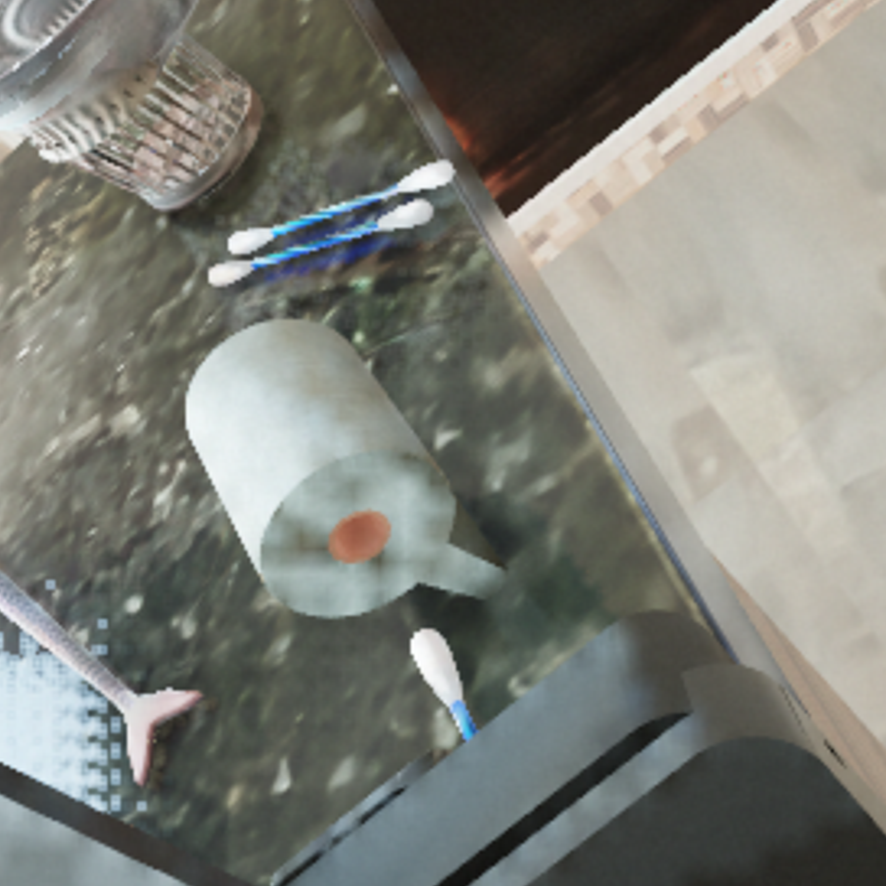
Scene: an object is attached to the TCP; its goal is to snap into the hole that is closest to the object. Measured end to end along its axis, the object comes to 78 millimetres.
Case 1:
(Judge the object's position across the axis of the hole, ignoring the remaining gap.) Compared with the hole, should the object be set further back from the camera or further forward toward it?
Further back

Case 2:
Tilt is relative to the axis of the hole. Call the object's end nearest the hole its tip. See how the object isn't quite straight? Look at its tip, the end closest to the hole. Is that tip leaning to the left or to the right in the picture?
Right
